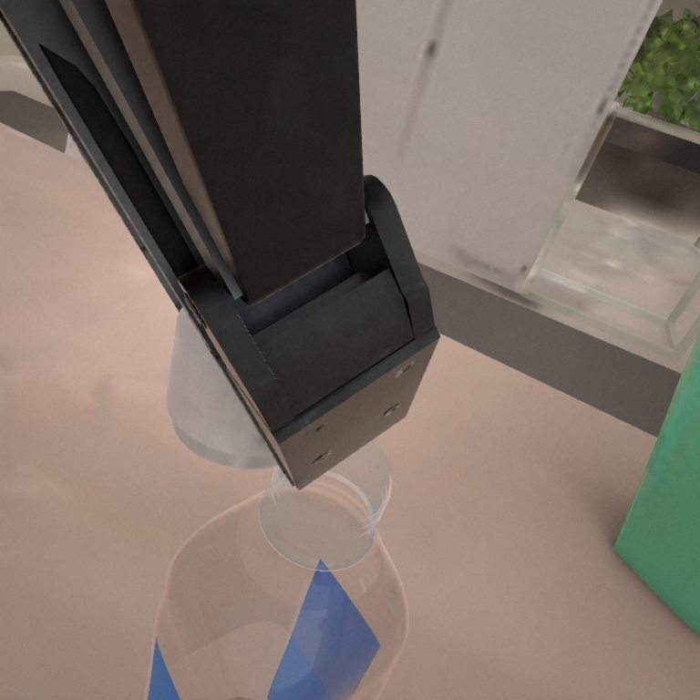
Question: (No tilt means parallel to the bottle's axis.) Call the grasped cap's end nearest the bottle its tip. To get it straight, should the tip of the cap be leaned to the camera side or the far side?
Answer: Lean it 5° to the far side.

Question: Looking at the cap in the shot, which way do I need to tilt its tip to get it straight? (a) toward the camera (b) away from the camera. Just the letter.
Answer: b

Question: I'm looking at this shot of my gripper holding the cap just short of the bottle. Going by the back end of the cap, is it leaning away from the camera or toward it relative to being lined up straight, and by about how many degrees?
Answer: Away from the camera, 5°

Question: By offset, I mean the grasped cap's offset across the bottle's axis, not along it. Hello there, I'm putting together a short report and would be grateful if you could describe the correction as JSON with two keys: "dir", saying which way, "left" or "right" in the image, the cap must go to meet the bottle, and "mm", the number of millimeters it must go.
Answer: {"dir": "right", "mm": 22.4}
